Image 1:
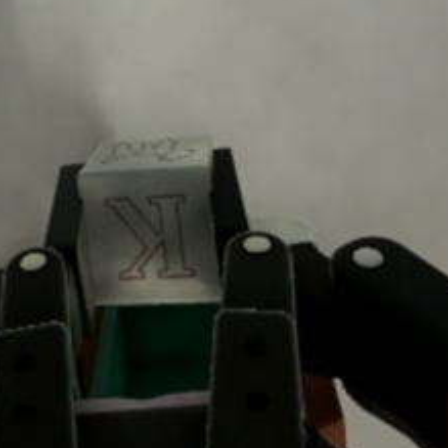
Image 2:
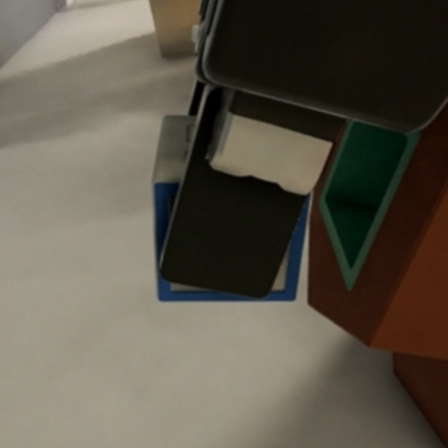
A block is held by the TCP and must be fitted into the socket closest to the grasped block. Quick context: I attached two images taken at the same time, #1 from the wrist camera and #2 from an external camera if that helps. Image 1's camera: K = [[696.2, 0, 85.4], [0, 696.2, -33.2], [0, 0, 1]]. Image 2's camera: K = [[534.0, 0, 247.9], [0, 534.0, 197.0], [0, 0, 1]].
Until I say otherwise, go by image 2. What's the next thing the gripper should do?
Tilt the block's tail end 11° toward the top of the picture and 4° to the near side, pivoting on its leading end. Twist it 3° counterclockwise, as seen from its tail end. Move the block 10 mm toward the top of the picture and 3 mm to the near side. Then slide it straight in.
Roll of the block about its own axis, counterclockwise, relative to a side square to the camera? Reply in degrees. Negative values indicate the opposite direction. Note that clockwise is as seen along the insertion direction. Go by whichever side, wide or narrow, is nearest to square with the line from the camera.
-33
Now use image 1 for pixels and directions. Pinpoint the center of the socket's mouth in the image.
[177, 348]
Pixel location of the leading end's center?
[164, 275]
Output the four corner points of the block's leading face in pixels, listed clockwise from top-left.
[114, 252], [227, 248], [226, 303], [91, 307]
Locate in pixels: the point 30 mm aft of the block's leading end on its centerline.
[148, 152]
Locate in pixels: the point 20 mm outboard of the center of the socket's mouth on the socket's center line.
[166, 271]
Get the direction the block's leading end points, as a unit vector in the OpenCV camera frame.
[0.13, 0.99, -0.02]
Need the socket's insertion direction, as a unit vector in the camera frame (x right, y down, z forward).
[0.14, 0.97, 0.18]
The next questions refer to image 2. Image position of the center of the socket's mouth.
[359, 174]
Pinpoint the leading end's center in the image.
[295, 206]
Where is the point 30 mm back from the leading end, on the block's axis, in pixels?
[159, 204]
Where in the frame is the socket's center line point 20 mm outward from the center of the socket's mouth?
[273, 155]
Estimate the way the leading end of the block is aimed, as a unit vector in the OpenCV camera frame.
[1.00, 0.01, 0.09]
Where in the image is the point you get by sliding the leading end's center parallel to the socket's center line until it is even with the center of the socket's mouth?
[345, 216]
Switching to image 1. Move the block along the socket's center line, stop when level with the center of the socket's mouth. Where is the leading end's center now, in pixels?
[170, 318]
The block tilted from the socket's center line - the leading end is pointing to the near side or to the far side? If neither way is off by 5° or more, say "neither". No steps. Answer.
Near side
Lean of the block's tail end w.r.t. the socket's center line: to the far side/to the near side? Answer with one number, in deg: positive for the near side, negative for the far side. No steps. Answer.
-12
